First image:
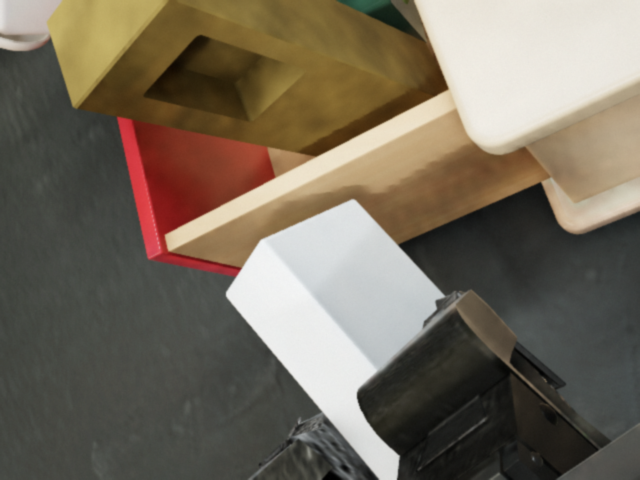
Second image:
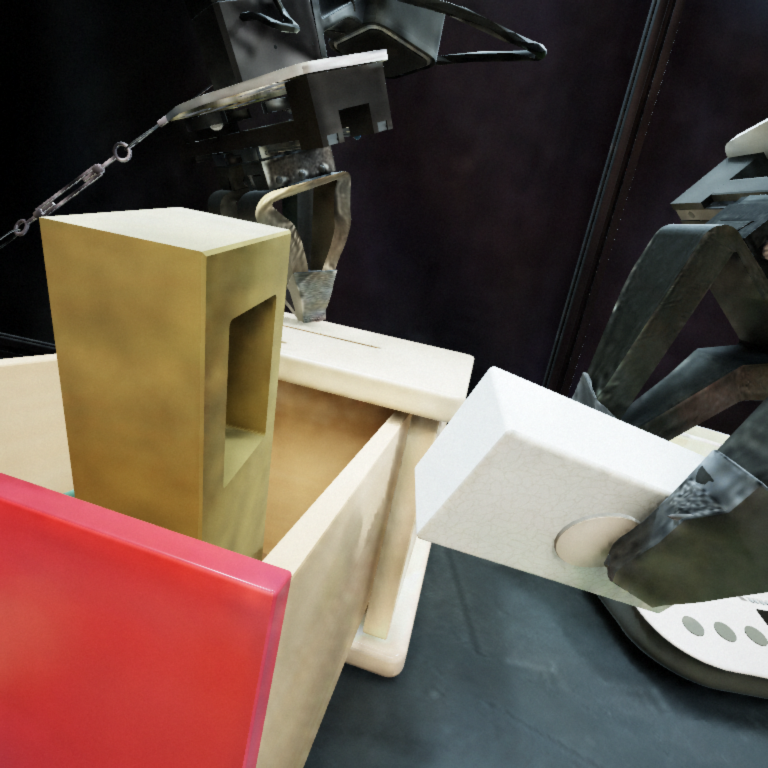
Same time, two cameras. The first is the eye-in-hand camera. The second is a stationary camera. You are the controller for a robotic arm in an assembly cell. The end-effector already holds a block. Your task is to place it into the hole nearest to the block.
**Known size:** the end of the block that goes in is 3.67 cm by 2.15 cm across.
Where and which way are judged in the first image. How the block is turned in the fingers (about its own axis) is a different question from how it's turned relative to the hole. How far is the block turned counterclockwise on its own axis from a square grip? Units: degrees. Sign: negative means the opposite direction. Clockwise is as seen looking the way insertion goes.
18
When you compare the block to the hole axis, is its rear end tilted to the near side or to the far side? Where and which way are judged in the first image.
far side
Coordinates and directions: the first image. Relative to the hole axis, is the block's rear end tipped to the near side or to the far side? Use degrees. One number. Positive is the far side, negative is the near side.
5
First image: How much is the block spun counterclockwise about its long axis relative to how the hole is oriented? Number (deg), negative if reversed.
11
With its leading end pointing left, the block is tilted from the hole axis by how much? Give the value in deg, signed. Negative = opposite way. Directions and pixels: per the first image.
19
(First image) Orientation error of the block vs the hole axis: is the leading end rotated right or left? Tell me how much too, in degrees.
left, 19 deg
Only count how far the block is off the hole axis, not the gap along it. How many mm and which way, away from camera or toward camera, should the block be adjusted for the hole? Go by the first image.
3.7 mm toward the camera.
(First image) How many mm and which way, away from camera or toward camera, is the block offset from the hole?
3.7 mm away from the camera.
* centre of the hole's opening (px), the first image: x=228, y=82
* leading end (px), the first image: x=291, y=244
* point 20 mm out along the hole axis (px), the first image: x=253, y=144
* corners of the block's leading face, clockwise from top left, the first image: x=259, y=238, x=354, y=196, x=316, y=248, x=222, y=295
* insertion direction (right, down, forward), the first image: [-0.37, -0.86, 0.35]
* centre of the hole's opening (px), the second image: x=250, y=389
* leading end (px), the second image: x=452, y=452
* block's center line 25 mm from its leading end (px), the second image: x=546, y=487
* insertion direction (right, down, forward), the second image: [-0.97, -0.22, 0.07]
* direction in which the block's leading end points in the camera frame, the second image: [-0.91, -0.36, -0.23]
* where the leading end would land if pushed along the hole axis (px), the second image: x=245, y=403
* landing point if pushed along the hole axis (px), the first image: x=228, y=91
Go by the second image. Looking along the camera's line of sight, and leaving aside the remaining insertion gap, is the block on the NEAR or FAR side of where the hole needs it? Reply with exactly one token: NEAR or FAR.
NEAR
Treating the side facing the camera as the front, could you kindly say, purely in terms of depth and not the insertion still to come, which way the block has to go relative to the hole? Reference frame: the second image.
Toward the back
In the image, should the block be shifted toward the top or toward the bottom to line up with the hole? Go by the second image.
Toward the top
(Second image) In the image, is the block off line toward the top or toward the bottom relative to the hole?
Toward the bottom
